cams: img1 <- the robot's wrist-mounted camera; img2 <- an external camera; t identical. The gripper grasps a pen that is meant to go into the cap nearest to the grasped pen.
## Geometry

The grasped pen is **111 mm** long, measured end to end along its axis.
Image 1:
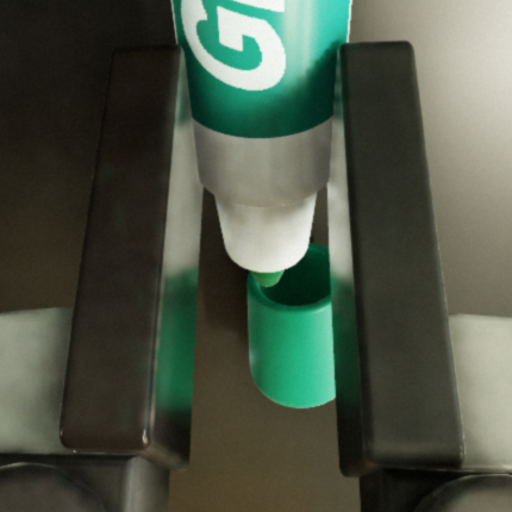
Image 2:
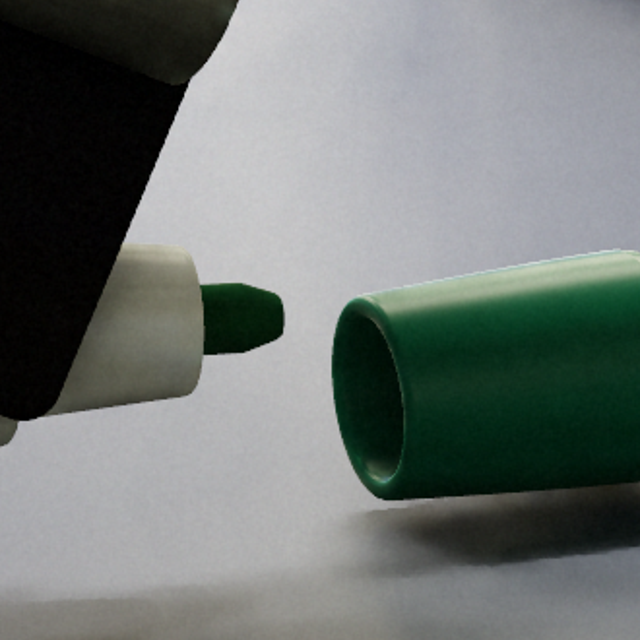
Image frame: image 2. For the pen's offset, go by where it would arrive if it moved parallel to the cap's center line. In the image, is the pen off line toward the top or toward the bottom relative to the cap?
Toward the top
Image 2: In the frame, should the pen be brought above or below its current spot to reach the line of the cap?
Below
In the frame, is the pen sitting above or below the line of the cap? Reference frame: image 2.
Above
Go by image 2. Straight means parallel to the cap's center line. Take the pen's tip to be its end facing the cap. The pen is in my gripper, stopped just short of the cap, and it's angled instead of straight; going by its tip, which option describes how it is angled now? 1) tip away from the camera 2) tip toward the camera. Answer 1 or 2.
2
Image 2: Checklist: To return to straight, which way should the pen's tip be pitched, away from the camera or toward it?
The tip should be pitched 4° away from the camera.
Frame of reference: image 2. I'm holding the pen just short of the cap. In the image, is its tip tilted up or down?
Down
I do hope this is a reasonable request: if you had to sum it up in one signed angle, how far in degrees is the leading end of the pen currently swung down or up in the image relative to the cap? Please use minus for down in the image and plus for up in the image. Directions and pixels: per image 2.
-5°
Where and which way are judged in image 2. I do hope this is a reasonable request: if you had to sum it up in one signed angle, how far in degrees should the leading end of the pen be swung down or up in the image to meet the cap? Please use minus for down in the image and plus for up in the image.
+5°
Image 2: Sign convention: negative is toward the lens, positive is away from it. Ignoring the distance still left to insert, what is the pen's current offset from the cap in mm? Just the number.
-6.5
